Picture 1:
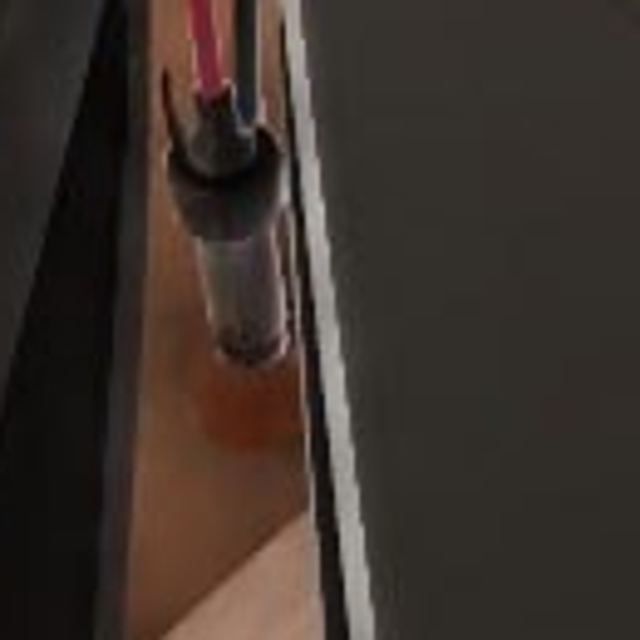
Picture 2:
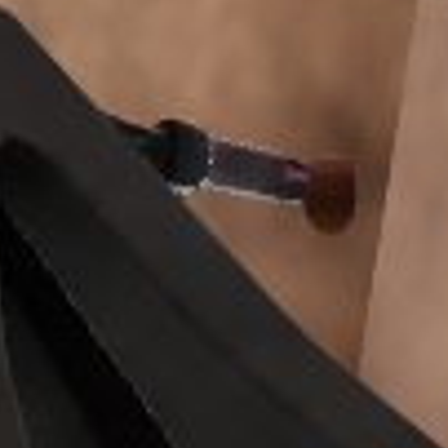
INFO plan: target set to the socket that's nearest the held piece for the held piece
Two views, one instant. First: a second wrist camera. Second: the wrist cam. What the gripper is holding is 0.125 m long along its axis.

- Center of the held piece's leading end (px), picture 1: [252, 349]
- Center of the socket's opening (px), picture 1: [259, 390]
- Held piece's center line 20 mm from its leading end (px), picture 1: [213, 69]
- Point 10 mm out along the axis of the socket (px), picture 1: [239, 298]
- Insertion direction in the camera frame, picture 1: [0.10, 0.67, 0.74]
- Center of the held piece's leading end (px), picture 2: [301, 182]
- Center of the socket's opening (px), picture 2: [330, 192]
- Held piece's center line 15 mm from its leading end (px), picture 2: [157, 148]
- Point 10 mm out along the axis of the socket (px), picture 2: [244, 190]
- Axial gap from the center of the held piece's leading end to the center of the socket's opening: 2.8 mm
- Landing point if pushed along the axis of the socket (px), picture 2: [325, 183]
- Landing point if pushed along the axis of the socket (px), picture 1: [258, 374]
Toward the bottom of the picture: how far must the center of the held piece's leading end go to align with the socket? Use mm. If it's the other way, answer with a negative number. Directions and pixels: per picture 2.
+0.7
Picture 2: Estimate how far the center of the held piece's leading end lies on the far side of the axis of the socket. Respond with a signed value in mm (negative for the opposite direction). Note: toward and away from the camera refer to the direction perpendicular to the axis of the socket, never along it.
+0.6
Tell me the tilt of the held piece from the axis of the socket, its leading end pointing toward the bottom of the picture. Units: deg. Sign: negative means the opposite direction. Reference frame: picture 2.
+10
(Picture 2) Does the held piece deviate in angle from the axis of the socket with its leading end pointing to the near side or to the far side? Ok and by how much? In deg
Near side, 6°
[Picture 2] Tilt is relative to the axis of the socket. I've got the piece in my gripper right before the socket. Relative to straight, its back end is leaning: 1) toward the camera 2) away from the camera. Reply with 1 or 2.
2
